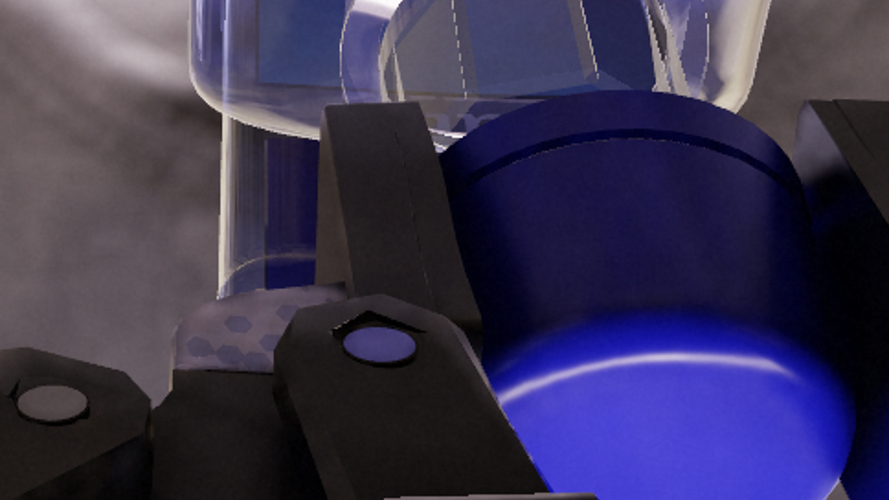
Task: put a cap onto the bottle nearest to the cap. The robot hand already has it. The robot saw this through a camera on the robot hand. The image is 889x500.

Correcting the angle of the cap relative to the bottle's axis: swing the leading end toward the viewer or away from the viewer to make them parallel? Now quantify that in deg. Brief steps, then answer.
If it were straight, the cap would be seen about 38° from end-on
It's seen about 49° from end-on
Its rear end leans 49 - 38 = 11° away from the viewer, so its leading end points toward the viewer
Answer: 11 degrees away
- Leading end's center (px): (597, 237)
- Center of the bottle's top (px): (550, 204)
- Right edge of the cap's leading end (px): (805, 202)
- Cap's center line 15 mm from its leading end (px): (625, 391)
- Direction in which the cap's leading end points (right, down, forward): [-0.01, -0.68, 0.73]
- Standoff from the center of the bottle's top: 5.2 mm
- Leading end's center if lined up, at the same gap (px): (558, 244)
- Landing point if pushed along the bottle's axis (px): (589, 197)
